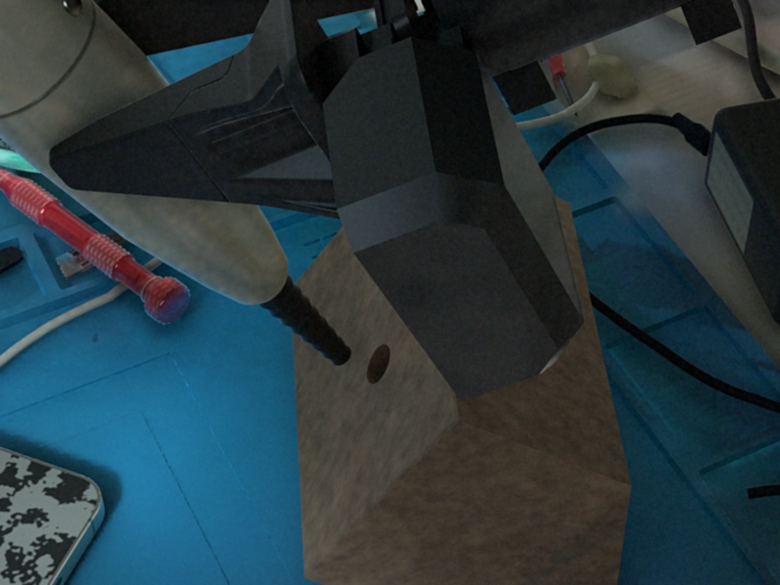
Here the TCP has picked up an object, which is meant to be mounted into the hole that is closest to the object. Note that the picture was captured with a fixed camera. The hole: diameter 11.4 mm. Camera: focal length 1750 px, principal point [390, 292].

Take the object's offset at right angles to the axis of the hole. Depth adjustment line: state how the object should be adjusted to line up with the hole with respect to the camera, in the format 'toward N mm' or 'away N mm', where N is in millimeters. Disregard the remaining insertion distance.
toward 8.6 mm
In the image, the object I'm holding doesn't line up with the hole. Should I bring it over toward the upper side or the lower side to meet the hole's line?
upper
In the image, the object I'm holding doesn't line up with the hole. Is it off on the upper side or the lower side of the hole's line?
lower
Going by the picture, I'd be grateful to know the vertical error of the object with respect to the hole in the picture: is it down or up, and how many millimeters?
Down, 1.5 mm
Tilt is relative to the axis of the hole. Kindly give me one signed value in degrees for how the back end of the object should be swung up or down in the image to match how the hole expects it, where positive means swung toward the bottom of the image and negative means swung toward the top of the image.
+16°
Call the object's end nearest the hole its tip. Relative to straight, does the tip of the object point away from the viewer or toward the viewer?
away
